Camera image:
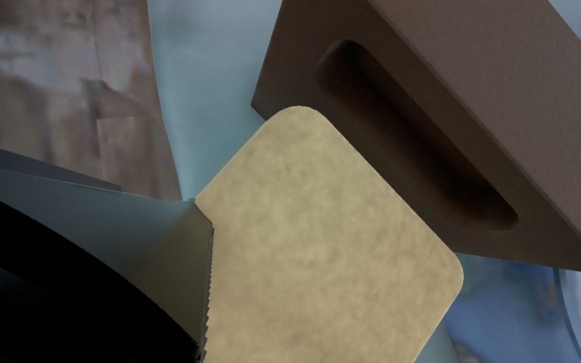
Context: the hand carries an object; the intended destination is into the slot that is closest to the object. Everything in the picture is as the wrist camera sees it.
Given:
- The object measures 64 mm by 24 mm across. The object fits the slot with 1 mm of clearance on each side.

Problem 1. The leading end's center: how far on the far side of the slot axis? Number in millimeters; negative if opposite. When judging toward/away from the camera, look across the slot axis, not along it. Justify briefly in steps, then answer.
Leading end at [378, 187], slot at [408, 146]
Gap along the axis ≈ 14.8 mm
Pushed straight in, it lands at [410, 148]
Its miss has a component of 0.1 px further from the camera
Scale that way ≈ 2.16 px/mm
Offset = 0.1 / 2.16 = 0.0 mm
Final answer: 0.0
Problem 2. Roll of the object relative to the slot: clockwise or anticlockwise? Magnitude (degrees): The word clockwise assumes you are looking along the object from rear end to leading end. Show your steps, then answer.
Across its leading end, its midline runs from [300, 106] to [442, 254]
Matched to the slot, that would run from [296, 110] to [453, 257]
So it's rolled about 8° clockwise
Final answer: clockwise, 8 deg
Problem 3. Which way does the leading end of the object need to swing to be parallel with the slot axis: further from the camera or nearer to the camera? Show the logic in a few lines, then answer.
If it were straight, the object would be seen about 65° from end-on
It's seen about 70° from end-on
Its rear end leans 70 - 65 = 5° further from the camera, so its leading end points nearer to the camera
Final answer: further
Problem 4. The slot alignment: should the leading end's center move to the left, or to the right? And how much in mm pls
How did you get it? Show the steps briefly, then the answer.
Leading end at [378, 187], slot at [408, 146]
Gap along the axis ≈ 14.8 mm
Pushed straight in, it lands at [410, 148]
Its miss has a component of 3.3 px to the right
Scale that way ≈ 3.81 px/mm
Offset = 3.3 / 3.81 = 0.9 mm
Final answer: left, 0.9 mm
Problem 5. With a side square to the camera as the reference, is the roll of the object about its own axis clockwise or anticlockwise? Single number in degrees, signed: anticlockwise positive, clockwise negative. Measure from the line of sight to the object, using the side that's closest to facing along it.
-29
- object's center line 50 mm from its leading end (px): [249, 353]
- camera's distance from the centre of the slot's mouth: 8.6 cm
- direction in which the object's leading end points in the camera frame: [0.64, -0.75, 0.18]
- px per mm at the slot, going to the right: 3.8
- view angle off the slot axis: 56 deg
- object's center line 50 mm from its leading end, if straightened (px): [241, 352]
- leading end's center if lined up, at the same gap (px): [375, 185]
